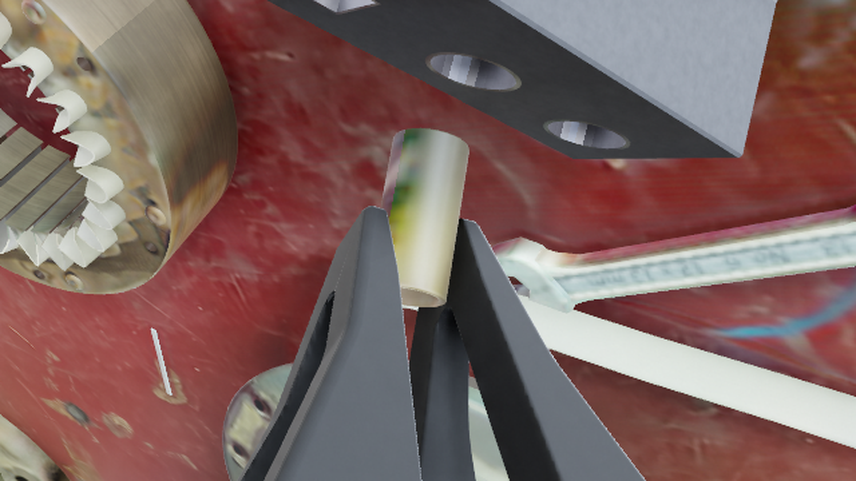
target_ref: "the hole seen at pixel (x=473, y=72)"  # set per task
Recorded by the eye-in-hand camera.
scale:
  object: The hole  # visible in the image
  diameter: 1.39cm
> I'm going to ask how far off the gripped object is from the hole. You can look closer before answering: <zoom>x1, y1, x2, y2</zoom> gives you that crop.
<zoom>190, 0, 610, 420</zoom>
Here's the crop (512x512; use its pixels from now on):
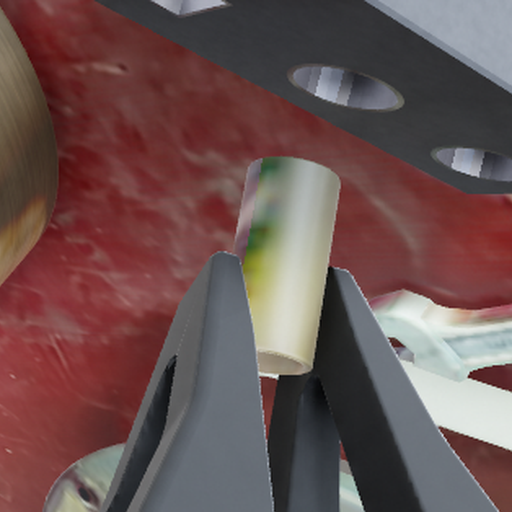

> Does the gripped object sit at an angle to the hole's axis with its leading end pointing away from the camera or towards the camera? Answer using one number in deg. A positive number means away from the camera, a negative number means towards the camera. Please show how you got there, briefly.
If it were straight, the gripped object would be seen about 77° from end-on
It's seen about 67° from end-on
Its rear end leans 77 - 67 = 10° towards the camera, so its leading end points away from the camera
Answer: 10

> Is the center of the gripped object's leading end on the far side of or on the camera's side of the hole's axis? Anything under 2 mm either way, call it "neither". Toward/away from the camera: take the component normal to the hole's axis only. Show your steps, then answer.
Leading end at (294, 176), hole at (345, 88)
Gap along the axis ≈ 10.1 mm
Pushed straight in, it lands at (312, 108)
Its miss has a component of 27.8 px away from the camera
Scale that way ≈ 2.23 px/mm
Offset = 27.8 / 2.23 = 12.5 mm
Answer: Far side

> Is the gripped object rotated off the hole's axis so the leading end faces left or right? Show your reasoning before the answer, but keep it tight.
Leading end at (294, 176)
20 mm back along its center line: (271, 311)
If it were straight, that would be at (257, 313)
The difference has a component of 13.2 px right
At about 7.34 px/mm, that's 13.2 / 7.34 = 1.8 mm
Its rear end leans asin(1.8 / 20) = 5° that way, so its leading end points left
Answer: Left
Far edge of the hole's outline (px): (340, 104)
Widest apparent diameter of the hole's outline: 107 px
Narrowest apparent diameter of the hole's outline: 34 px
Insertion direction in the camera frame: [0.25, -0.96, 0.12]
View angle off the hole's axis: 72°
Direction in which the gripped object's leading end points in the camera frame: [0.15, -0.94, 0.29]
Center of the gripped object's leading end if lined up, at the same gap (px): (325, 161)
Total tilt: 11°
